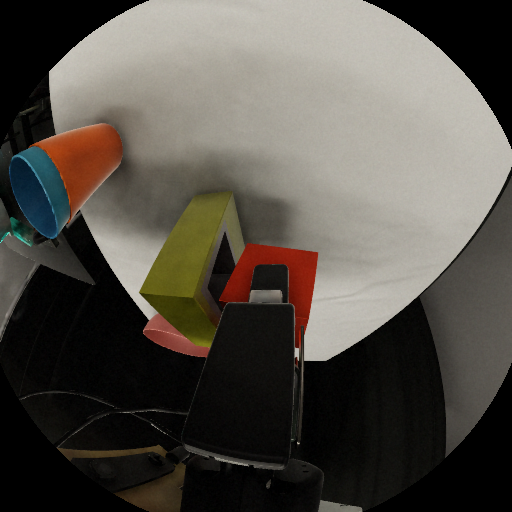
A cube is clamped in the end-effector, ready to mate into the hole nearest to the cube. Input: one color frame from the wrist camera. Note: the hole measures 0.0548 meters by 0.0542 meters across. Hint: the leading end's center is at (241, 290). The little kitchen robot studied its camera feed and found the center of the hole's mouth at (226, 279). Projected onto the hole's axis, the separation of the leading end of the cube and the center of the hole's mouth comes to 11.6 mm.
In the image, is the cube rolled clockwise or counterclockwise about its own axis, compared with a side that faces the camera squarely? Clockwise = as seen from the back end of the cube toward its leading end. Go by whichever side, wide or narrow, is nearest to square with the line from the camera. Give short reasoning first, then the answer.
Across its leading end, its midline runs from (228, 320) to (251, 266)
Square to the camera, that would run from (234, 323) to (248, 258)
So it's rolled about 31° clockwise
=> clockwise

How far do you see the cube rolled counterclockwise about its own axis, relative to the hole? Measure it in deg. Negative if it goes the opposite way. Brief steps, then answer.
Across its leading end, its midline runs from (228, 320) to (251, 266)
Matched to the hole, that would run from (228, 320) to (251, 265)
So it's rolled about 1° clockwise
=> -1

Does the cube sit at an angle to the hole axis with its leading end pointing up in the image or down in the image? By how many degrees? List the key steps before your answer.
Leading end at (241, 290)
50 mm back along its center line: (304, 302)
If it were straight, that would be at (305, 290)
The difference has a component of 11.8 px down in the image
At about 1.33 px/mm, that's 11.8 / 1.33 = 8.9 mm
Its back end leans asin(8.9 / 50) = 10° that way, so its leading end points up in the image
=> up, 10 deg

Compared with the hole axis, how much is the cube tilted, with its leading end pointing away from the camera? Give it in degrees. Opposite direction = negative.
7

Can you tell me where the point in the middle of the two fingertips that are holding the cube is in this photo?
(273, 287)

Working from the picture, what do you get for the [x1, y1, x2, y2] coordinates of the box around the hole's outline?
[207, 230, 238, 324]

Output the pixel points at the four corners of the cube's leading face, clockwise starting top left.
(247, 242), (255, 284), (236, 333), (218, 300)

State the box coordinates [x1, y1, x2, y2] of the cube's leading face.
[218, 242, 255, 333]

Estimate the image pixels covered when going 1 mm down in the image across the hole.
1.3

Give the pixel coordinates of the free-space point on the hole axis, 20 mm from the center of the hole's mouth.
(251, 279)

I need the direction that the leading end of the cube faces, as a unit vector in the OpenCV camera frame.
[-0.95, -0.14, 0.29]

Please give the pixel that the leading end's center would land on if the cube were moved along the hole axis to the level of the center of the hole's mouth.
(227, 290)
